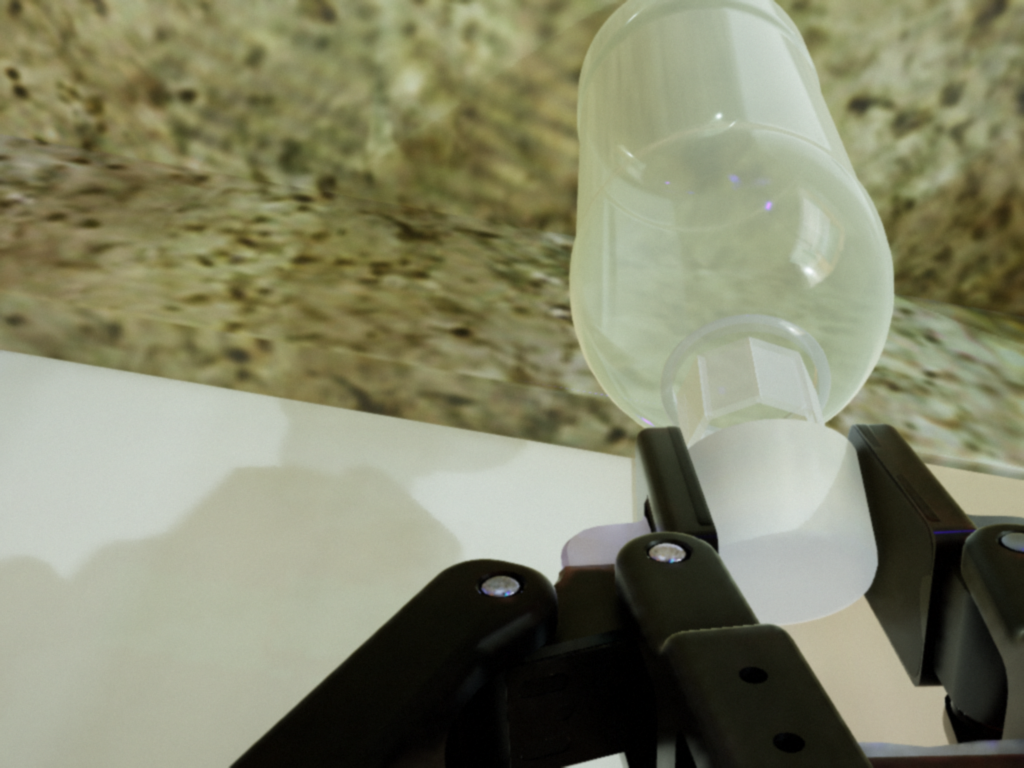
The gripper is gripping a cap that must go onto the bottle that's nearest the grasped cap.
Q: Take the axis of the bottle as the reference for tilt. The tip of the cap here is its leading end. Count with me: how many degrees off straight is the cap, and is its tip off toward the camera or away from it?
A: 15.5 degrees, toward the camera.

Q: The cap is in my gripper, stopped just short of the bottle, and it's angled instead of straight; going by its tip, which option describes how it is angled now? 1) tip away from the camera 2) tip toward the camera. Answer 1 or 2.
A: 2
